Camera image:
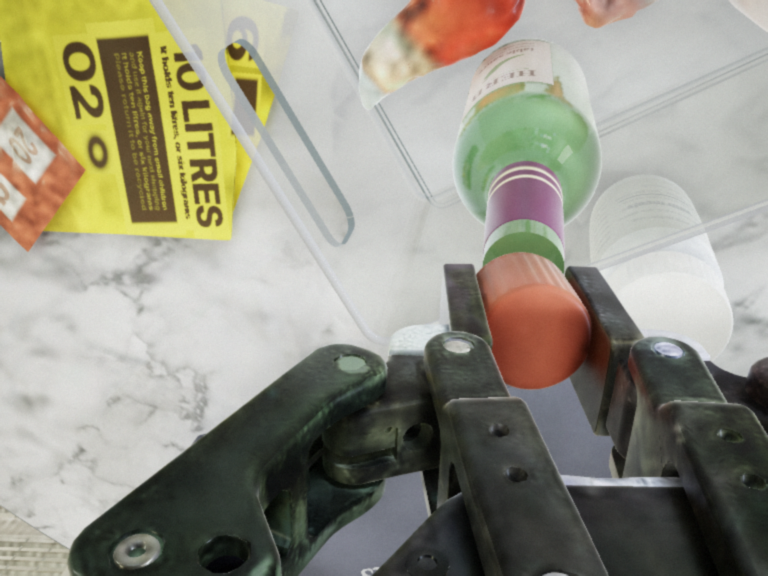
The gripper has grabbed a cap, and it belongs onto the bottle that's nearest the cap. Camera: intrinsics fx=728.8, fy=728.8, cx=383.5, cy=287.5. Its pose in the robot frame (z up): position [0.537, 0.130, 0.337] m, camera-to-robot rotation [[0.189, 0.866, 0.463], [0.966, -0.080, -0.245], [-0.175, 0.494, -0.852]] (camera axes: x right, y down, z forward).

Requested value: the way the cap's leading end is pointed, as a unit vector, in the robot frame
[0.14, -0.20, -0.97]

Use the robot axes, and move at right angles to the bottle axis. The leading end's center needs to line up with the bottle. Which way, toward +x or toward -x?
+x

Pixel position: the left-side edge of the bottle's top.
[481, 267]

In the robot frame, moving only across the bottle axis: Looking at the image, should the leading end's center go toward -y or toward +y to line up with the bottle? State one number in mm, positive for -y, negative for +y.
-0.8

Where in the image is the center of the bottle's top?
[522, 268]

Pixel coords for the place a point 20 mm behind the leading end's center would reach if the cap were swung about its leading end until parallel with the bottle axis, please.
[515, 350]

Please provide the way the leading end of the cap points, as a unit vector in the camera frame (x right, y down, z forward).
[0.01, -0.35, 0.94]

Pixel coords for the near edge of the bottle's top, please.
[524, 231]

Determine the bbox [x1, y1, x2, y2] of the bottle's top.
[482, 232, 564, 303]

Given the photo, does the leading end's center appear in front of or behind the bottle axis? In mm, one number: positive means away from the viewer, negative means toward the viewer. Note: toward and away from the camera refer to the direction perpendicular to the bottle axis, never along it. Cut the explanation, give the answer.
-1.8

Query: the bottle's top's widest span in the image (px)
83 px

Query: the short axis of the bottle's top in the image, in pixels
71 px

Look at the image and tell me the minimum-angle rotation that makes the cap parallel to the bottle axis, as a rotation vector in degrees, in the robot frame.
[11, 8, 0]

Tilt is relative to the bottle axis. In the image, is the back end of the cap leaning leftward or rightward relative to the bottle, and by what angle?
Rightward, 10°

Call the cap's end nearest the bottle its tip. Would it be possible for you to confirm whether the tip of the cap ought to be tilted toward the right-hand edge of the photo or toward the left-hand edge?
It ought to be tilted toward the right-hand edge.

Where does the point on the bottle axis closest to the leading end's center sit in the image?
[521, 308]

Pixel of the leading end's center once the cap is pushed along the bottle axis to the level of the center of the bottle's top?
[518, 262]

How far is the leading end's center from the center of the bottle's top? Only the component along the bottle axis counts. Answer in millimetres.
19.5 mm

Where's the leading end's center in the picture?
[517, 301]

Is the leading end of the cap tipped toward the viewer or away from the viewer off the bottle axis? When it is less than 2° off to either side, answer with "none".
Away

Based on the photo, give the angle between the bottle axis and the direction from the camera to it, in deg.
28°
